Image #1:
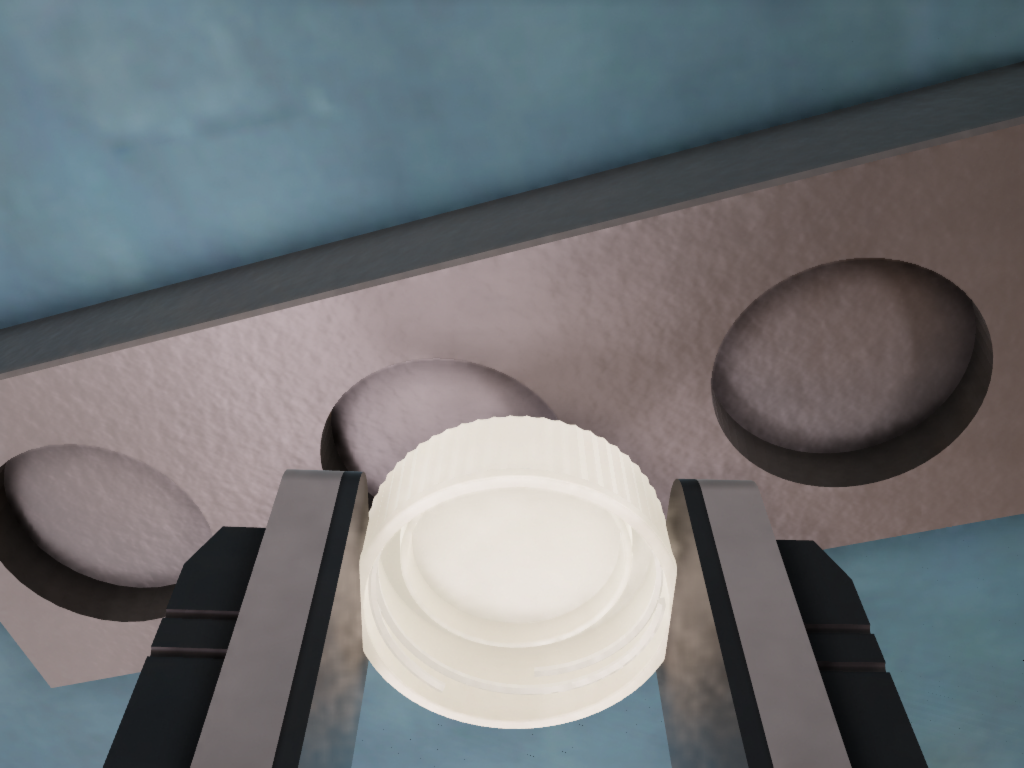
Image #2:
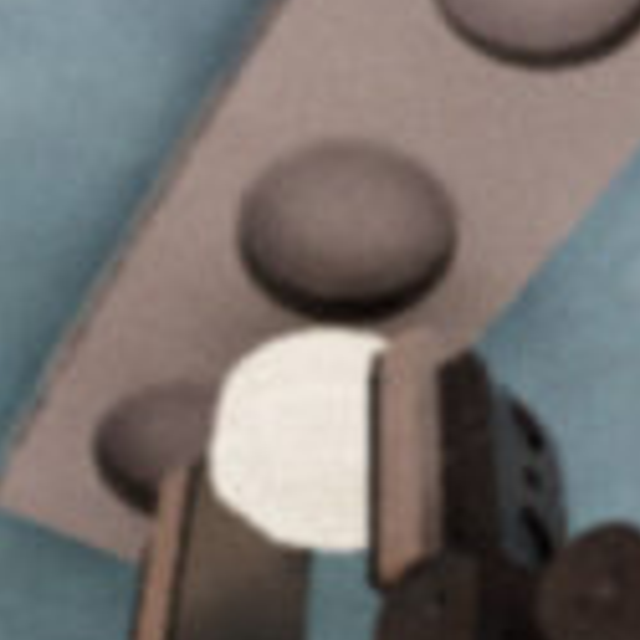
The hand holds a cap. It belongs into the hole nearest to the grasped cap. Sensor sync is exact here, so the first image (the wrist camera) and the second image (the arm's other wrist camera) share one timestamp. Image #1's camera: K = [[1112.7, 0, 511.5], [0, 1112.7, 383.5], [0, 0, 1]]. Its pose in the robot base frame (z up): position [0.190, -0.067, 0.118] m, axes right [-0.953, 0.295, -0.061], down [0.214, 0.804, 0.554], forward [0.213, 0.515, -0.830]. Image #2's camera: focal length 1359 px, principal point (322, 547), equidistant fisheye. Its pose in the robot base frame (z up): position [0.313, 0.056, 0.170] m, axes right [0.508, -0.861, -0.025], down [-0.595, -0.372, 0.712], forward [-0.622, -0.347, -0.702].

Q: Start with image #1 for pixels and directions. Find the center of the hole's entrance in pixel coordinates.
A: (446, 465)
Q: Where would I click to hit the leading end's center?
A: (516, 536)
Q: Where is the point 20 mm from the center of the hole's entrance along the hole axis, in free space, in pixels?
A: (424, 583)
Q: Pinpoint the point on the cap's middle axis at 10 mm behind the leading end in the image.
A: (516, 605)
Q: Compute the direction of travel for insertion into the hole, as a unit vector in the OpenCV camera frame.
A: [0.06, -0.55, 0.83]
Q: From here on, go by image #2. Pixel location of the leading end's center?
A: (332, 410)
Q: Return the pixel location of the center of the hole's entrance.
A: (346, 235)
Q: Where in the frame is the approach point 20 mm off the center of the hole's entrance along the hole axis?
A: (344, 321)
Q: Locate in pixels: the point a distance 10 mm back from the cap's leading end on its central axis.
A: (330, 467)
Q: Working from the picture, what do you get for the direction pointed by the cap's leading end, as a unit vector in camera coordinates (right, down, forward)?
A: [0.03, -0.77, 0.64]
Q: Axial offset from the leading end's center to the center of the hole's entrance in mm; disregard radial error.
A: 21.8 mm
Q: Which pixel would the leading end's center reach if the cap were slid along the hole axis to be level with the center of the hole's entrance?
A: (335, 312)
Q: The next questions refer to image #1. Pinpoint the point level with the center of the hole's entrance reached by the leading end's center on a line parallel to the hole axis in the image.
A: (527, 408)
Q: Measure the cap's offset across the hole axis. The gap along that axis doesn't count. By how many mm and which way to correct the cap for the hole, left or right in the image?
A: 8.5 mm left
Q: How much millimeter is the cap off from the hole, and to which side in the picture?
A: 8.5 mm to the right
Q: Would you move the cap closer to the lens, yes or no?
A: No
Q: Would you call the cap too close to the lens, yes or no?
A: Yes
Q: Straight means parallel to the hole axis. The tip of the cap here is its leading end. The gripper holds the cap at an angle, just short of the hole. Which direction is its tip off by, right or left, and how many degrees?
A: Left, 3 degrees
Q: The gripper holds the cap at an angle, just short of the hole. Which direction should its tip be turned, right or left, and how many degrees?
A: Right, 3 degrees
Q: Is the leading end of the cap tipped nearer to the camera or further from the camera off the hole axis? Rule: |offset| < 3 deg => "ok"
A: further
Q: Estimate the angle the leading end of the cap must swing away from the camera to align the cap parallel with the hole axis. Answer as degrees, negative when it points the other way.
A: -4
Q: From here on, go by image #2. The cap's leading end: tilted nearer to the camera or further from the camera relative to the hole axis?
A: nearer
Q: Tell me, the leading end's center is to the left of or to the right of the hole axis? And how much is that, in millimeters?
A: left, 1.2 mm
